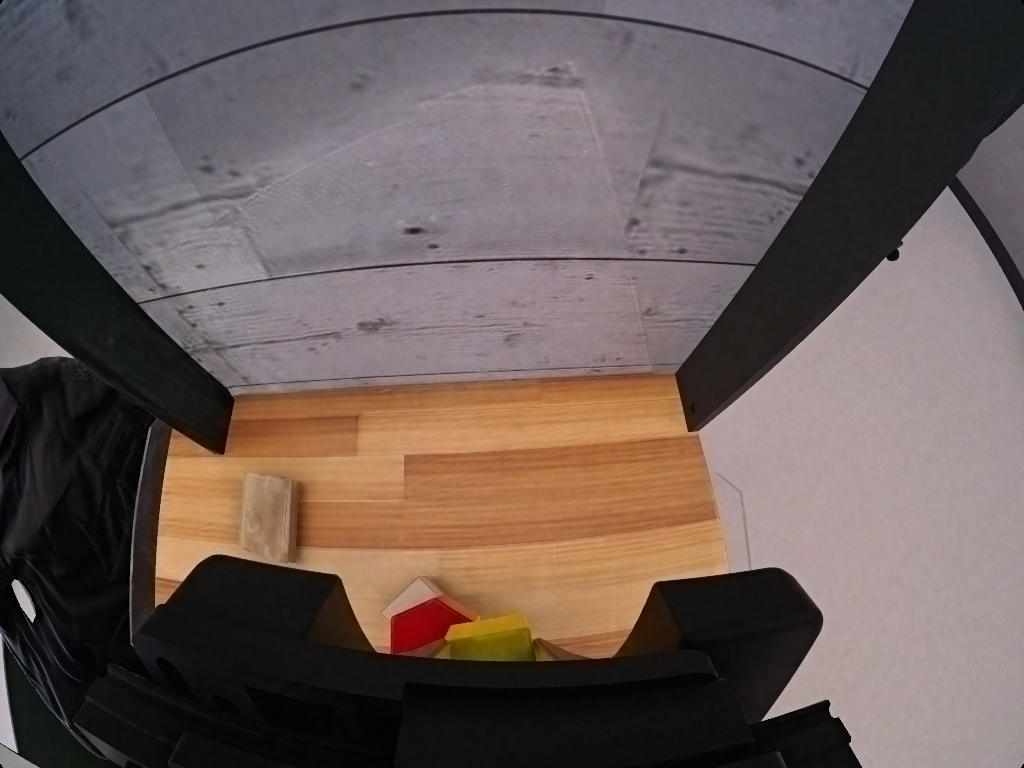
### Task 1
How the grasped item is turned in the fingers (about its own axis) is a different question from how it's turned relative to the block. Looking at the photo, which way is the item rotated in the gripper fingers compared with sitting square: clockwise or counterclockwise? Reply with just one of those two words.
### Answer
counterclockwise
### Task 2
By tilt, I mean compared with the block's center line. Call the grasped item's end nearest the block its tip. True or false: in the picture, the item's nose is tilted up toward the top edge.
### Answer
True
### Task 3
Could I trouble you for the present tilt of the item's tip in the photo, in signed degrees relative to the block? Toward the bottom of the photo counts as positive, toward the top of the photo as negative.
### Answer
-5°
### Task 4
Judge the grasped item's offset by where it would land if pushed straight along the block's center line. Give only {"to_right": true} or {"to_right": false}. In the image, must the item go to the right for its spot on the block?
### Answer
{"to_right": false}
